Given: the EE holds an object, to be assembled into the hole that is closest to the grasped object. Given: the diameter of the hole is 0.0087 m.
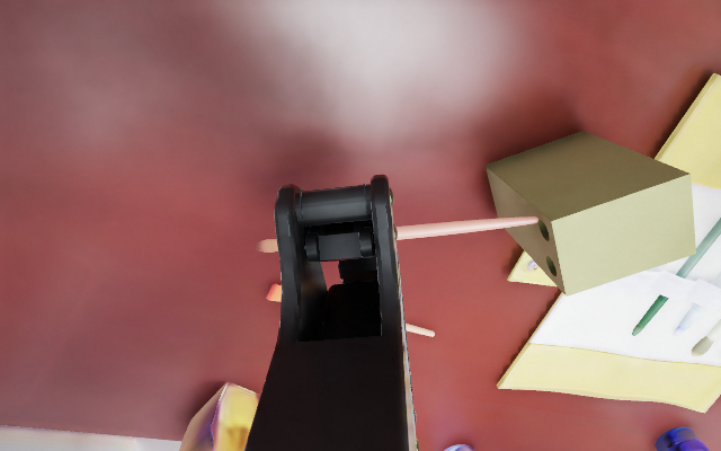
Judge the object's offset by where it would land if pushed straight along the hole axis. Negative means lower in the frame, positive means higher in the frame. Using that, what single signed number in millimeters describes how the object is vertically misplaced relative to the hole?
+5 mm
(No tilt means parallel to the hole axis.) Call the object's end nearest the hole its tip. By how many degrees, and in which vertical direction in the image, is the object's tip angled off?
14° down
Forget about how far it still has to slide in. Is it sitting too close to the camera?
Yes
